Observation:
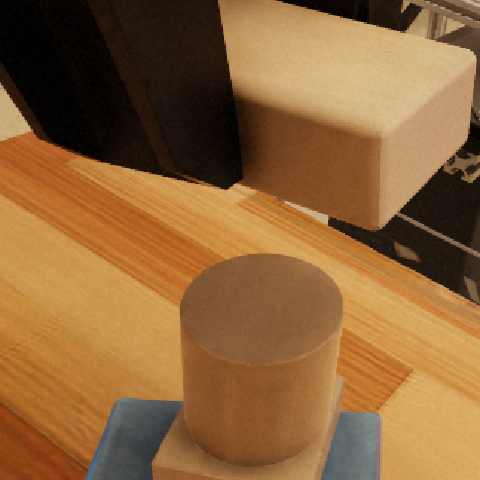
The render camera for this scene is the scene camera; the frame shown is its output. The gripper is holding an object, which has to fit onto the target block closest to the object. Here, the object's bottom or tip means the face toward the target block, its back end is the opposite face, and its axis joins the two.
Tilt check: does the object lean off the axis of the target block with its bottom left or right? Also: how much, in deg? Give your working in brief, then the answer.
Bottom at (250, 128)
10 mm back along its center line: (244, 67)
If it were straight, that would be at (252, 68)
The difference has a component of 8.4 px left
At about 7.25 px/mm, that's 8.4 / 7.25 = 1.2 mm
Its back end leans asin(1.2 / 10) = 7° that way, so its bottom points right
Answer: right, 7 degrees
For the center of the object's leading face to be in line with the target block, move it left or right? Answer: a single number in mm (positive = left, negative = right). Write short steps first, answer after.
Bottom at (250, 128), target block at (265, 302)
Gap along the axis ≈ 36.5 mm
Pushed straight on, it lands at (243, 301)
Its miss has a component of 21.3 px left
Scale that way ≈ 5.68 px/mm
Offset = 21.3 / 5.68 = 3.8 mm
Answer: -3.8
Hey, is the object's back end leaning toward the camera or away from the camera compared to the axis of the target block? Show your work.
Bottom at (250, 128)
10 mm back along its center line: (244, 67)
If it were straight, that would be at (252, 68)
The difference has a component of 0.8 px away from the camera
At about 2.98 px/mm, that's 0.8 / 2.98 = 0.3 mm
Its back end leans asin(0.3 / 10) = 2° that way, so its bottom points toward the camera
Answer: away
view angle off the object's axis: 62 degrees
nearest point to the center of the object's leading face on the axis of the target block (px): (275, 131)
